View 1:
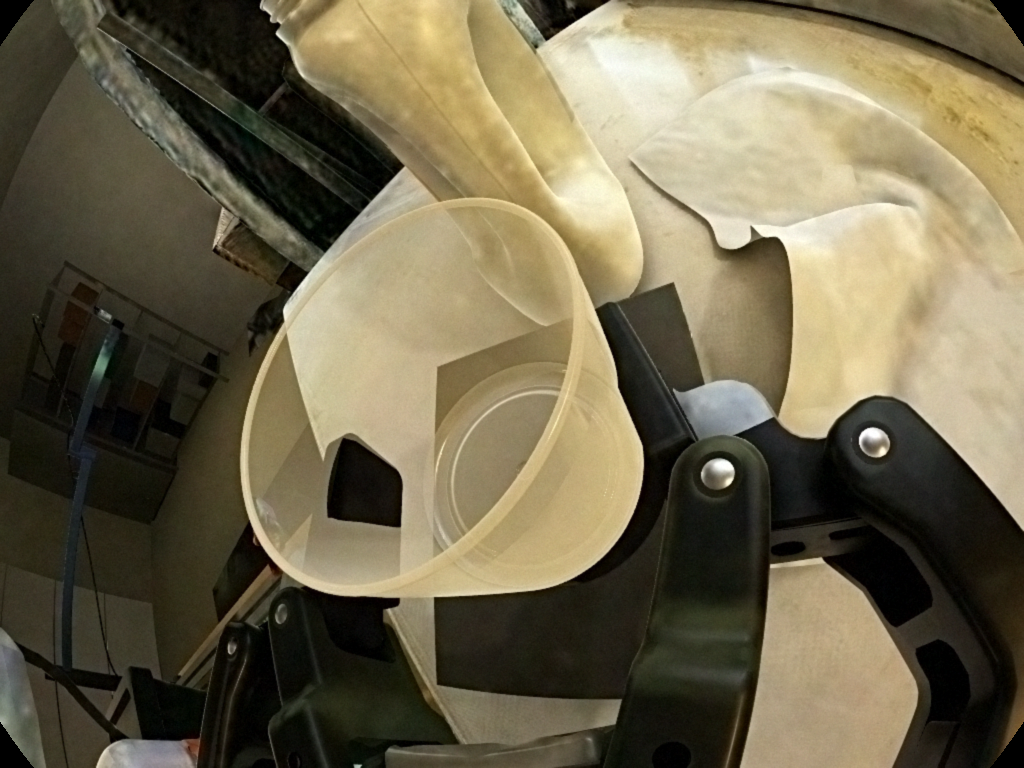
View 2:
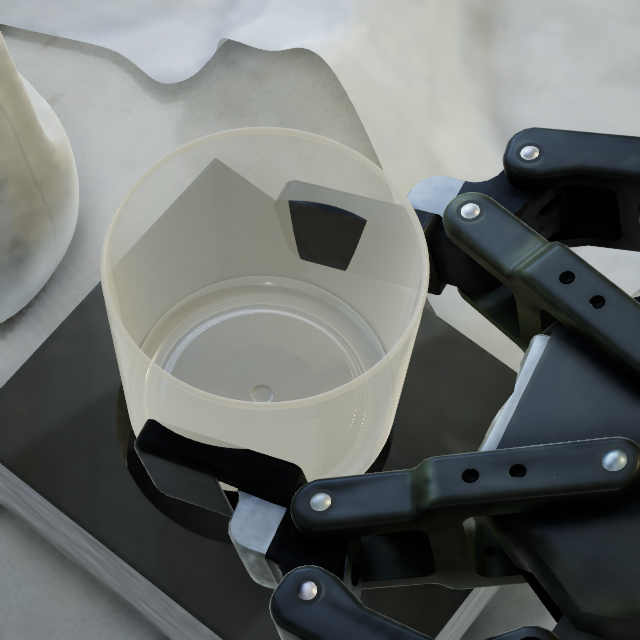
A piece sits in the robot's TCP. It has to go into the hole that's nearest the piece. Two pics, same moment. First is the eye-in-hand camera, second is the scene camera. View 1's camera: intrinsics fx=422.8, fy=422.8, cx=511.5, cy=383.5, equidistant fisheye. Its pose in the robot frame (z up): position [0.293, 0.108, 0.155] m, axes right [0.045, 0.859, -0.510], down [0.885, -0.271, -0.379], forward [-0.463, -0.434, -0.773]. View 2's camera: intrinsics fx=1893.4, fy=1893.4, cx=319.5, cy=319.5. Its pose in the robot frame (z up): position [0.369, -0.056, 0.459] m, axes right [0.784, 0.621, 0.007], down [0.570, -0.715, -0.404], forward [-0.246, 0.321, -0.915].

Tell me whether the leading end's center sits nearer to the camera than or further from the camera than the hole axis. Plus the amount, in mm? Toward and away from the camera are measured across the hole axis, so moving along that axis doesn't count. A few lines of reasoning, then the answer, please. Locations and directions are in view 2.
View 2: leading end at [262, 398], hole at [256, 411]
View 1: leading end at [527, 472], hole at [556, 472]
Let g be the gap along the axis, d the offset away from view 2's camera, and s the offset to the right in view 2
s ≈ 1.6 mm
In view 2 it looks 2.9 mm out along the axis: 0.36 g + 0.93 d = 2.9
In view 1 it looks 6.6 mm out along the axis: 0.47 g - 0.21 d - 0.86 s = 6.6
Solving: g = 15.7 mm, d = -2.9 mm
Answer: nearer, 2.9 mm
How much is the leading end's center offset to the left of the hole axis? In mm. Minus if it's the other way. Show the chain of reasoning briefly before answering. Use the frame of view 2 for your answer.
Leading end at [262, 398], hole at [256, 411]
Gap along the axis ≈ 15.6 mm
Pushed straight in, it lands at [263, 422]
Its miss has a component of 6.7 px to the right
Scale that way ≈ 4.3 px/mm
Offset = 6.7 / 4.3 = 1.6 mm
Answer: -1.6
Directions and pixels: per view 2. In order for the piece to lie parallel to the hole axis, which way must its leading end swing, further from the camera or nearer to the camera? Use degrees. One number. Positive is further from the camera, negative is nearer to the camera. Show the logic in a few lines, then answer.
If it were straight, the piece would be seen about 22° from end-on
It's seen about 27° from end-on
Its rear end leans 27 - 22 = 5° further from the camera, so its leading end points nearer to the camera
Answer: 5
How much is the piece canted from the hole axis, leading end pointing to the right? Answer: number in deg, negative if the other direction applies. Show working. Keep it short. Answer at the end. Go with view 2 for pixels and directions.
Leading end at [262, 398]
50 mm back along its center line: [264, 285]
If it were straight, that would be at [256, 306]
The difference has a component of 9.5 px to the right
At about 4.97 px/mm, that's 9.5 / 4.97 = 1.9 mm
Its rear end leans asin(1.9 / 50) = 2° that way, so its leading end points to the left
Answer: -2
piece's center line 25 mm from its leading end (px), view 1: [479, 440]
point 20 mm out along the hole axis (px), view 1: [522, 455]
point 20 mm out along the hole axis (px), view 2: [253, 379]
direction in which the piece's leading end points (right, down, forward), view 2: [-0.04, 0.49, 0.87]
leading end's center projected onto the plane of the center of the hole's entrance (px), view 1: [553, 483]
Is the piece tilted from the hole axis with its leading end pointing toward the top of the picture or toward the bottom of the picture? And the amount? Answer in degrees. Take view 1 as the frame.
down, 5°
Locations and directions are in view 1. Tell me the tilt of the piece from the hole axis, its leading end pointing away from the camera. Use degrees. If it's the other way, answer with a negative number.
4
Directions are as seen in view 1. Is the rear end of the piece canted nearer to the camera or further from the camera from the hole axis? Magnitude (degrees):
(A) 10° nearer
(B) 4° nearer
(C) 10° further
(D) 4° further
B
